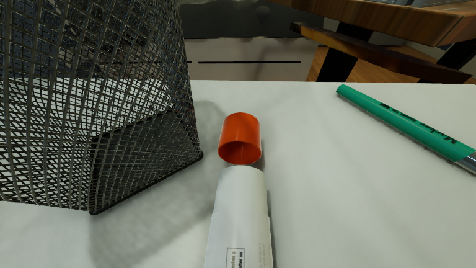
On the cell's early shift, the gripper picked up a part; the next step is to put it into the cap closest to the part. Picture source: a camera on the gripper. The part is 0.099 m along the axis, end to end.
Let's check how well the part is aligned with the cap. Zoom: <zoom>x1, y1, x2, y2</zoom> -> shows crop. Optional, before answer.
<zoom>130, 78, 320, 268</zoom>
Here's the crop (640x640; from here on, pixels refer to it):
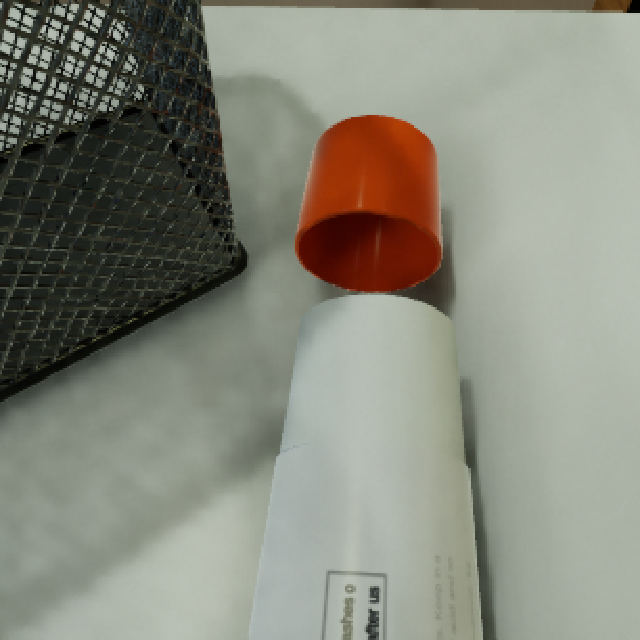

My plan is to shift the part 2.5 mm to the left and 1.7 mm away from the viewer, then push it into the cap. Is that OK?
Yes. It's already straight, so go ahead.
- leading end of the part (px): [377, 333]
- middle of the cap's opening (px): [367, 256]
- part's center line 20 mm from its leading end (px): [371, 475]
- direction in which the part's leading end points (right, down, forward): [0.06, -0.74, 0.67]
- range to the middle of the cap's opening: 9.0 cm
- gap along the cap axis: 15.6 mm
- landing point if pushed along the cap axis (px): [381, 252]
